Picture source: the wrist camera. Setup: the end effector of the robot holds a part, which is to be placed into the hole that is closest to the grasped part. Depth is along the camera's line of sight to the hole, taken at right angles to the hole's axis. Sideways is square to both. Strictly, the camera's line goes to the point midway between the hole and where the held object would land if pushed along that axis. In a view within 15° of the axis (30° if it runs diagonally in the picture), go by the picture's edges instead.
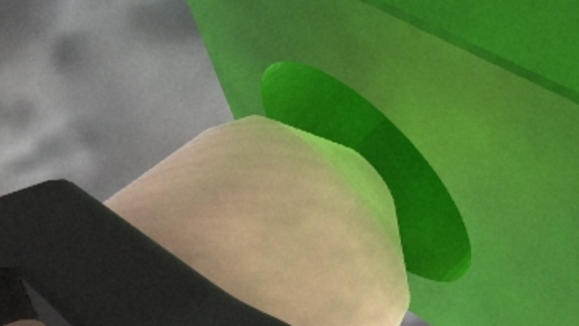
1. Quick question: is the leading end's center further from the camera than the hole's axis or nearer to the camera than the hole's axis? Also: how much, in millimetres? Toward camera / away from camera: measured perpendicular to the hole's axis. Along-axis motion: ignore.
nearer, 3.8 mm
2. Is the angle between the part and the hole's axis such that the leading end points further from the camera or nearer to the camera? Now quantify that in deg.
nearer, 3°
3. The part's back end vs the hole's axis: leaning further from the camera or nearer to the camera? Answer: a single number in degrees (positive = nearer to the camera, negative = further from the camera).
-3
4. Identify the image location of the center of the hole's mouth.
[361, 174]
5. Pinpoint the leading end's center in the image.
[365, 179]
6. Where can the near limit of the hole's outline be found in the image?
[403, 133]
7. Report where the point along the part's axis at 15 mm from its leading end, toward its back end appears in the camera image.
[263, 265]
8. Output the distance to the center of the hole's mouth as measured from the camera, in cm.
14.8 cm
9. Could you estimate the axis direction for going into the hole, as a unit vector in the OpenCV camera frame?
[0.67, -0.59, 0.45]
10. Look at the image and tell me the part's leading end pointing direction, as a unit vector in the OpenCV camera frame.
[0.73, -0.56, 0.40]
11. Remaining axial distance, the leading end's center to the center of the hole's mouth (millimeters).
1.6 mm
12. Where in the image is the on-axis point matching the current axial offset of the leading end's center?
[351, 183]
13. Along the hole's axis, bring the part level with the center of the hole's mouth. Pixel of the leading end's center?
[375, 170]
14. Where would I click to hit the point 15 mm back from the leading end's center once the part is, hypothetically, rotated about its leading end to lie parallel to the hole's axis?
[270, 271]
